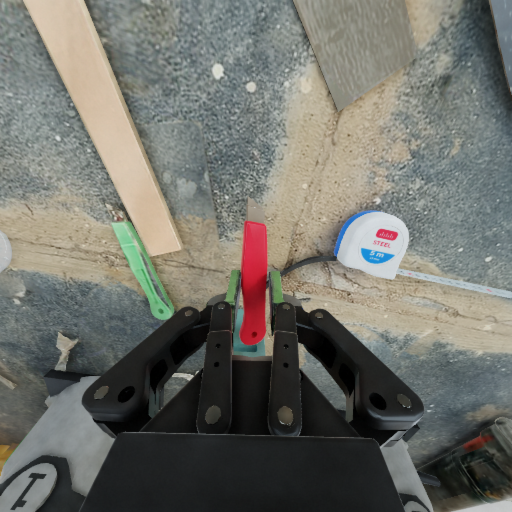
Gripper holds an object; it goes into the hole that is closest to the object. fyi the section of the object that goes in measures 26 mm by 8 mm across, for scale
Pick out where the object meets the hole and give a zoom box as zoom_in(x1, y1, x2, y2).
zoom_in(190, 260, 310, 380)
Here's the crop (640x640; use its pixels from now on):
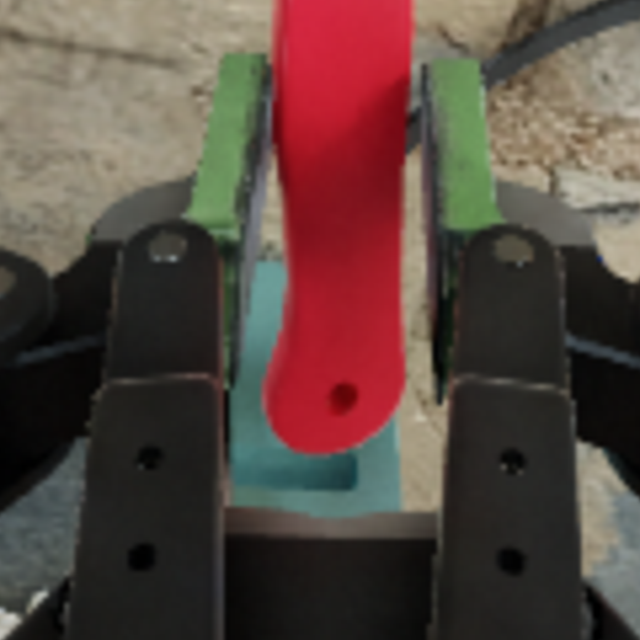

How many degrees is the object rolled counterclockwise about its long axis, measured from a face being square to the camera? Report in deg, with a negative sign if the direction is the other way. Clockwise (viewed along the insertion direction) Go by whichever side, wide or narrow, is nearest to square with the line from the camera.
19

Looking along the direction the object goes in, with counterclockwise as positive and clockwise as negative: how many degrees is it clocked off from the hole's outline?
19°

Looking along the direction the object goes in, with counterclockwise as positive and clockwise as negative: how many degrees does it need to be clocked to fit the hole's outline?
-19°

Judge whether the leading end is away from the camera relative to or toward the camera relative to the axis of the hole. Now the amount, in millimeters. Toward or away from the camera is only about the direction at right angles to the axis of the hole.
0 mm

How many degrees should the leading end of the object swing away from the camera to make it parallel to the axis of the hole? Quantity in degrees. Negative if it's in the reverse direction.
0

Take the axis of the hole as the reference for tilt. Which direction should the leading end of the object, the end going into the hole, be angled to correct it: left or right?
left

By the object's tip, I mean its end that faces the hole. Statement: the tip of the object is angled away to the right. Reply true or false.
true

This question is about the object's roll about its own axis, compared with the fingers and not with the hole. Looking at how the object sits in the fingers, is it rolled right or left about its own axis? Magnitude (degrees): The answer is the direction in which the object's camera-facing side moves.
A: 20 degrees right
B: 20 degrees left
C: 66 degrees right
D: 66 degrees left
A
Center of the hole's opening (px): [285, 467]
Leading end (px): [333, 440]
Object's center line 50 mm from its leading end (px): [336, 218]
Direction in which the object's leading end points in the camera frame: [-0.02, 0.92, 0.40]
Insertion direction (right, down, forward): [-0.09, 0.91, 0.40]
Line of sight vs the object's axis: 42 degrees
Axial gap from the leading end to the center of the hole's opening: 8 mm
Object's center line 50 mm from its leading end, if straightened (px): [358, 218]
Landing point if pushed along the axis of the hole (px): [330, 470]
